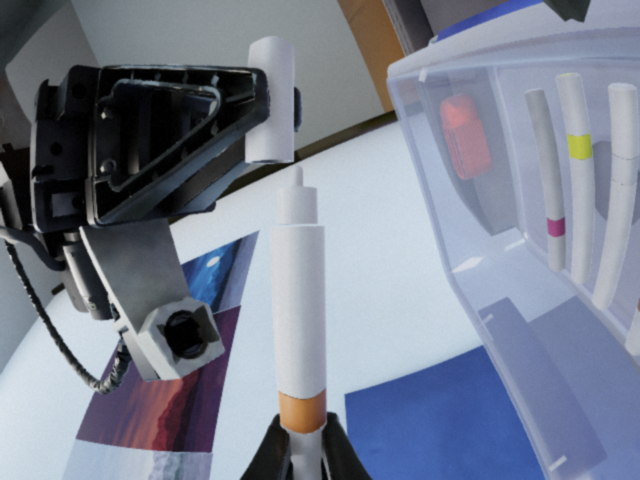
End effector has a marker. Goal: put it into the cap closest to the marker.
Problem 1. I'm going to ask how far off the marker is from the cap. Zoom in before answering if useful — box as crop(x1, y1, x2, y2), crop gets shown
crop(220, 70, 430, 280)
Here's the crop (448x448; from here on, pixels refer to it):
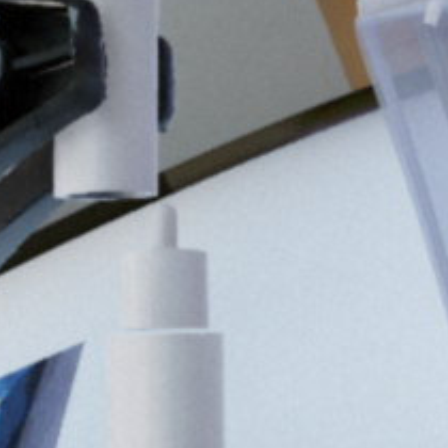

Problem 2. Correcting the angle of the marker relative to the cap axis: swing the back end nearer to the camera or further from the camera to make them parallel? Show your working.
If it were straight, the marker would be seen about 86° from end-on
It's seen about 78° from end-on
Its back end leans 86 - 78 = 8° nearer to the camera, so its leading end points further from the camera
So: Further

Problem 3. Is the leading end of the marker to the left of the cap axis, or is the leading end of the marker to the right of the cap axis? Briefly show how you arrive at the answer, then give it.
Leading end at [164, 203], cap at [106, 195]
Gap along the axis ≈ 1.8 mm
Pushed straight in, it lands at [164, 188]
Its miss has a component of 58.4 px to the right
Scale that way ≈ 7.89 px/mm
Offset = 58.4 / 7.89 = 7.4 mm
So: Right
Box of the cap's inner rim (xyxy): [64, 191, 147, 199]
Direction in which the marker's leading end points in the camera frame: [-0.01, -1.00, -0.04]
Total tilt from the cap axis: 8 degrees
